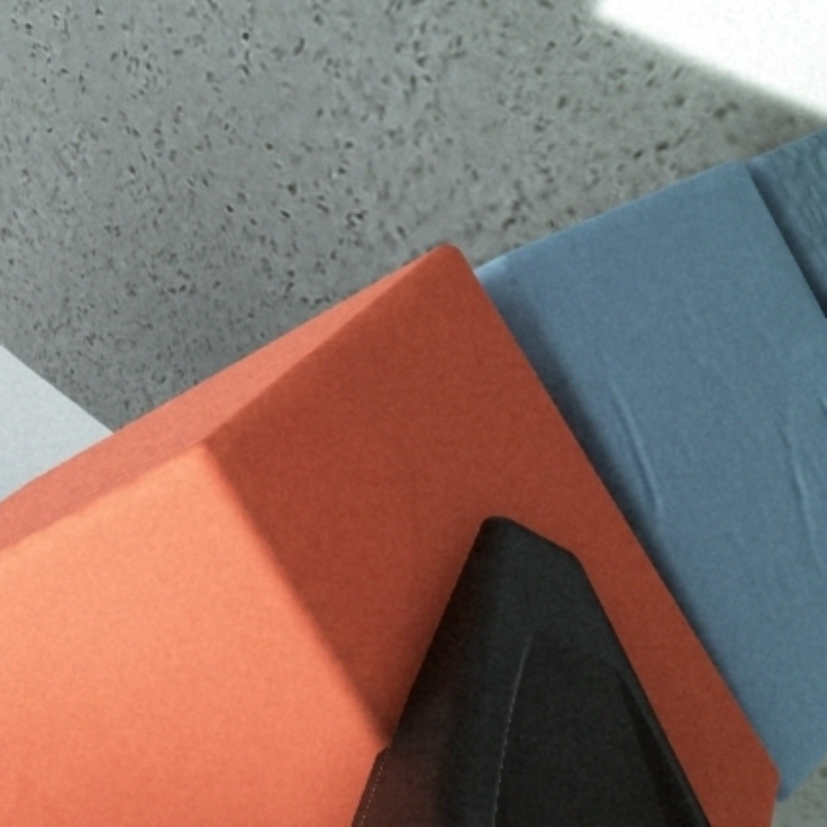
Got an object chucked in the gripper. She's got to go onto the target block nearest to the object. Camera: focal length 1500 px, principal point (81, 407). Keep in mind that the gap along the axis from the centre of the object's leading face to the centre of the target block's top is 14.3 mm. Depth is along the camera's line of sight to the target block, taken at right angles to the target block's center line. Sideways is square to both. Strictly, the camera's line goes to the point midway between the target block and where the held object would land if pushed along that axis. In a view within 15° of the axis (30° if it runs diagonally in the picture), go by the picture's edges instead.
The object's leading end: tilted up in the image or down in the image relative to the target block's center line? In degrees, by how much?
Up, 11 deg

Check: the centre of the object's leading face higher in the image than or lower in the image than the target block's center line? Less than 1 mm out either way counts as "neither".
Higher

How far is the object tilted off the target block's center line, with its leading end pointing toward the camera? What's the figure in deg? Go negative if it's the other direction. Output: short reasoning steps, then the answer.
Leading end at (367, 614)
30 mm back along its center line: (248, 773)
If it were straight, that would be at (164, 746)
The difference has a component of 45.7 px toward the camera
At about 7.65 px/mm, that's 45.7 / 7.65 = 6.0 mm
Its rear end leans asin(6.0 / 30) = 12° that way, so its leading end points away from the camera
So: -12

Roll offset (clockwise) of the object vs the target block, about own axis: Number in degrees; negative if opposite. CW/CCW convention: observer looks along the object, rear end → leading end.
0

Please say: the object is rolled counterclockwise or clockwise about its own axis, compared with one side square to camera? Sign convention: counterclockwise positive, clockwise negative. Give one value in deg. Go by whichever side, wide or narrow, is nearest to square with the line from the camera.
-26

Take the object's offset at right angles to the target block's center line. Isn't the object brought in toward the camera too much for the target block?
Yes

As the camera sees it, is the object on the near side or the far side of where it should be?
the near side

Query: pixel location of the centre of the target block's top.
(423, 599)

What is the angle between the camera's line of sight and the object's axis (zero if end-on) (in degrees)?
33 deg

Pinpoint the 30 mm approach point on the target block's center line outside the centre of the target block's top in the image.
(246, 717)

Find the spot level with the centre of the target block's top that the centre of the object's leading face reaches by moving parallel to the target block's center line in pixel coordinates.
(446, 563)
